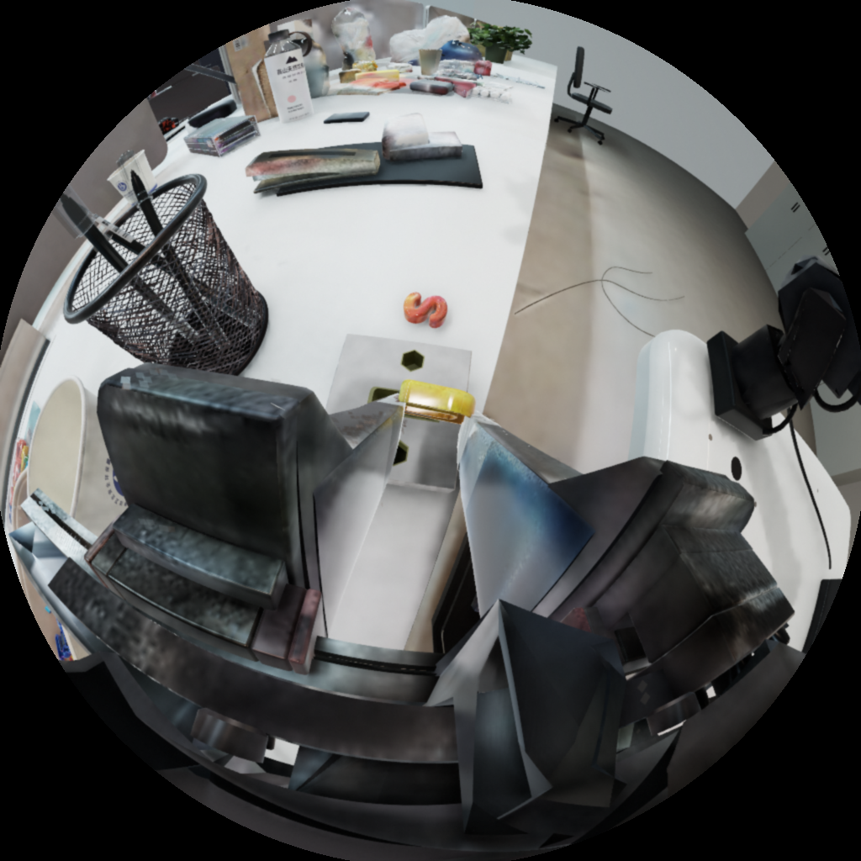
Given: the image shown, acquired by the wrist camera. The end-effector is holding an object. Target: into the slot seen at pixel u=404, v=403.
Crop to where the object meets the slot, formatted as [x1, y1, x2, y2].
[310, 270, 550, 510]
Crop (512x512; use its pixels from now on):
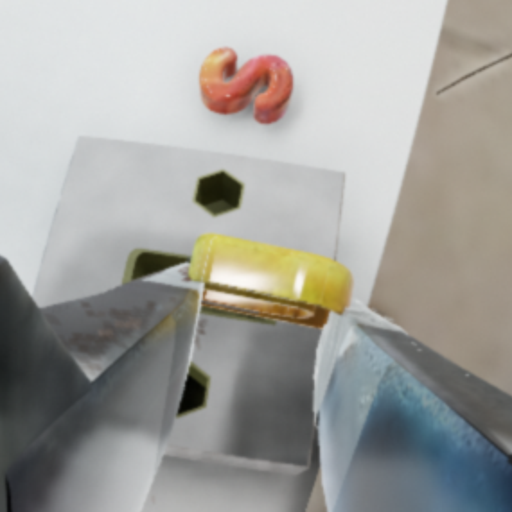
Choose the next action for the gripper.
Tilt the object's top 3.4° left and 8.6° away from the camera, pivoting on its leading end. Move the object 11 mm left and 8 mm away from the camera. Then push it straight in.
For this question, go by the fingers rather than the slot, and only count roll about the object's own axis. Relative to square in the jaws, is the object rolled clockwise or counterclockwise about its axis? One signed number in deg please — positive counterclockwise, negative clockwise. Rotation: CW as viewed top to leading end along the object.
-0.4
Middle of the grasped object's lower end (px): (261, 296)
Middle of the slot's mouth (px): (200, 285)
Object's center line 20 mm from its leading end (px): (278, 269)
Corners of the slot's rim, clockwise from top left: (137, 250), (274, 271), (267, 321), (126, 299)
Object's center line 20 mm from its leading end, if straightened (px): (270, 248)
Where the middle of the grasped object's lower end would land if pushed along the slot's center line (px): (257, 323)
